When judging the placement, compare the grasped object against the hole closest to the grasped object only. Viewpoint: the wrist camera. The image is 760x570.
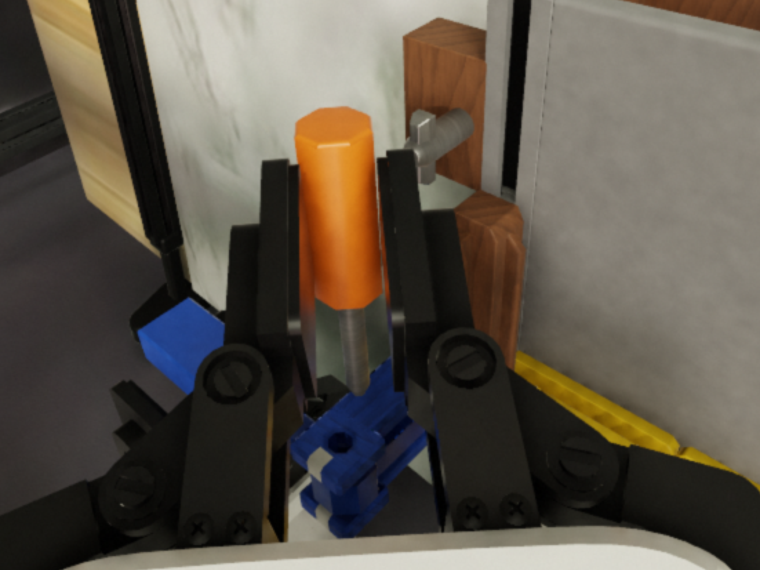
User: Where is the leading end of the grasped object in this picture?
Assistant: [359, 392]
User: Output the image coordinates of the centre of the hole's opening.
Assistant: [339, 440]
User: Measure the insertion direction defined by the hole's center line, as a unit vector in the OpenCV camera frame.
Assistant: [0.07, 0.79, 0.61]
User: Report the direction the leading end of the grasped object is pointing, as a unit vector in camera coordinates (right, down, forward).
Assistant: [0.08, 0.80, 0.60]
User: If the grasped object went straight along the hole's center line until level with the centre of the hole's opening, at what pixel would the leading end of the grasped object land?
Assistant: [362, 433]
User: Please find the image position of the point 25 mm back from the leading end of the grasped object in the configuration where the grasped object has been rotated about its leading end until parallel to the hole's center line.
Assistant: [353, 322]
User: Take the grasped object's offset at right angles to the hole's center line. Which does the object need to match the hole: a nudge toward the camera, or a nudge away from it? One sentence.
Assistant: It needs a nudge toward the camera.
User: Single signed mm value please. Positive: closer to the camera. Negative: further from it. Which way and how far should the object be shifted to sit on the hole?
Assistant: 1
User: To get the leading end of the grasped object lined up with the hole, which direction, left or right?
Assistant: Left
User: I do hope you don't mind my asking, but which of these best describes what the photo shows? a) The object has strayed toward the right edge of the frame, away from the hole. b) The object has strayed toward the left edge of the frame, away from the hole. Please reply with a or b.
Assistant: a
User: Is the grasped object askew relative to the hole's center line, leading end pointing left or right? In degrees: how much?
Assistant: 1° right
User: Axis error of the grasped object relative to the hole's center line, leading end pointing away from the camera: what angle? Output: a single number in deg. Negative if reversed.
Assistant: -1
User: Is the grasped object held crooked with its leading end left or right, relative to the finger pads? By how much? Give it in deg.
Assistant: 0°
